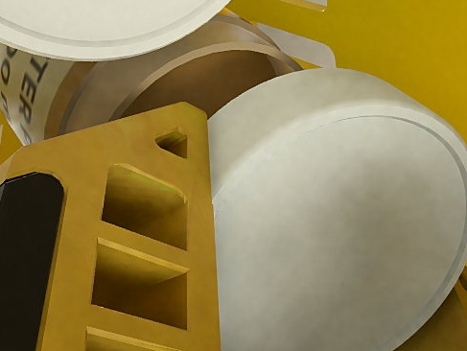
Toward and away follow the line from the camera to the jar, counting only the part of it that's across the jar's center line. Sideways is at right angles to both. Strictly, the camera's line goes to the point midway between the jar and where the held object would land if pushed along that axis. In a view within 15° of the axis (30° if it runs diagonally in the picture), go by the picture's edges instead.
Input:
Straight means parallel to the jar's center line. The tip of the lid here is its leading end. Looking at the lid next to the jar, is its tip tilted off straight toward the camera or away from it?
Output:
Its tip is tilted off away from the camera.
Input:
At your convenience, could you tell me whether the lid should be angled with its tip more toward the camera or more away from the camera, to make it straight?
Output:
Toward
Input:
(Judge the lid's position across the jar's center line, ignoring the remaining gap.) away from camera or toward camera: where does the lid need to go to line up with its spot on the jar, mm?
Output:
toward camera, 9.5 mm
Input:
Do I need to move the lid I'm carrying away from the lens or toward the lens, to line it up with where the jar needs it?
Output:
I need to move it toward the lens.
